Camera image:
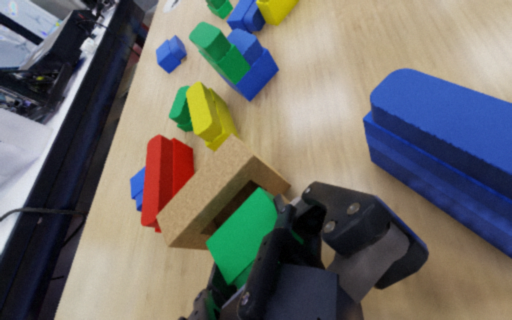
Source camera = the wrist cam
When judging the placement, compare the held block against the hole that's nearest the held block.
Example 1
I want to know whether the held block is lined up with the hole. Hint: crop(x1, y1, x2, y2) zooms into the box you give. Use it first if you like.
crop(180, 110, 340, 270)
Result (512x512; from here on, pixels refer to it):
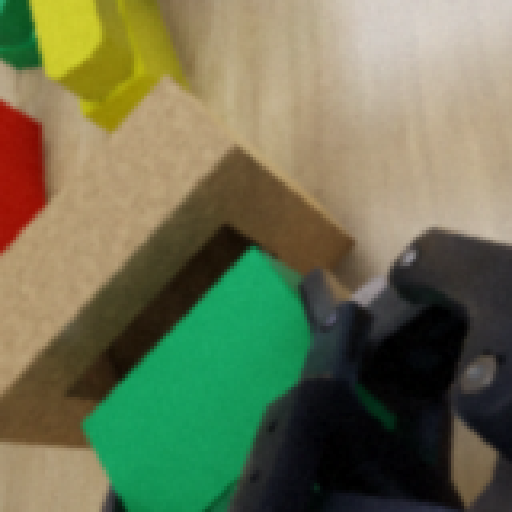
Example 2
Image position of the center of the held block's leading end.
x=198, y=346
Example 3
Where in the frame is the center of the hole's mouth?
x=176, y=322
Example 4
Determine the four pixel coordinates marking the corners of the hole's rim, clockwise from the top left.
x=224, y=222, x=279, y=256, x=135, y=407, x=62, y=395
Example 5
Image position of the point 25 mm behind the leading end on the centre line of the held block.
x=250, y=421
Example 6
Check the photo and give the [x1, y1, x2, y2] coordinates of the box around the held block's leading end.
[79, 245, 303, 433]
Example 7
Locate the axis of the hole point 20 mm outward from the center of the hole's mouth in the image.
x=213, y=374
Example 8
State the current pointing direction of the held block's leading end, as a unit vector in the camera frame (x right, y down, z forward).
[-0.55, -0.58, 0.60]
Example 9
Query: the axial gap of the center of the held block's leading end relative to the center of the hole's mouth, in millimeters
15 mm
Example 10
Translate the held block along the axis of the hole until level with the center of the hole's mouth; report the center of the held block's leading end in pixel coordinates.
x=171, y=307
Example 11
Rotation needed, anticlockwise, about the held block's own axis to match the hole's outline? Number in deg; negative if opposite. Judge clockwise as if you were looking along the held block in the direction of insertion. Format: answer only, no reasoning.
1
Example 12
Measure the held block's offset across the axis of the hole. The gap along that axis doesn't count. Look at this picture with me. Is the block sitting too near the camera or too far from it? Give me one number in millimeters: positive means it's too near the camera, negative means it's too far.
+8 mm
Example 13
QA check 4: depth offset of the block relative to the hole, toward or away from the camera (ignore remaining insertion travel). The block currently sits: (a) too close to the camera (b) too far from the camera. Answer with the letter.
a
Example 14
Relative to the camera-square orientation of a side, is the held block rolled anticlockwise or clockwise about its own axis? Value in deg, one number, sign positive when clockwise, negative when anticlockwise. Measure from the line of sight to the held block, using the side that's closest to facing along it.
-19
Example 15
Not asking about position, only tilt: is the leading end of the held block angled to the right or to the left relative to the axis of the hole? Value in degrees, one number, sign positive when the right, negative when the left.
0
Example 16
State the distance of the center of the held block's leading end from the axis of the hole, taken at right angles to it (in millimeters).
8 mm
